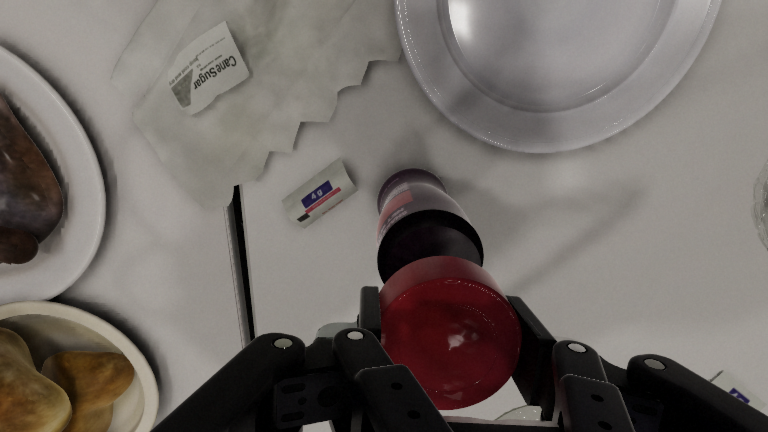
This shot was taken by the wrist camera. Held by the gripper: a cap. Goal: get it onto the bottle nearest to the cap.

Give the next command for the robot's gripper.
Swing the cap's rear end 3° further from the camera, pivoting on its leading end. Move the cap 3 mm to the right and 3 mm nearer to the camera. Then slide it straight on.
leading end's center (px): (439, 318)
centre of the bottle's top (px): (433, 271)
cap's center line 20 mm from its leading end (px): (448, 348)
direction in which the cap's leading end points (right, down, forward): [-0.01, -0.26, 0.96]
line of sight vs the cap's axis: 30°
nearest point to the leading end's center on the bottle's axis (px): (445, 309)
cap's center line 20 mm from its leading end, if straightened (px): (448, 351)
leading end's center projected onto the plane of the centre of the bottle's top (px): (428, 278)
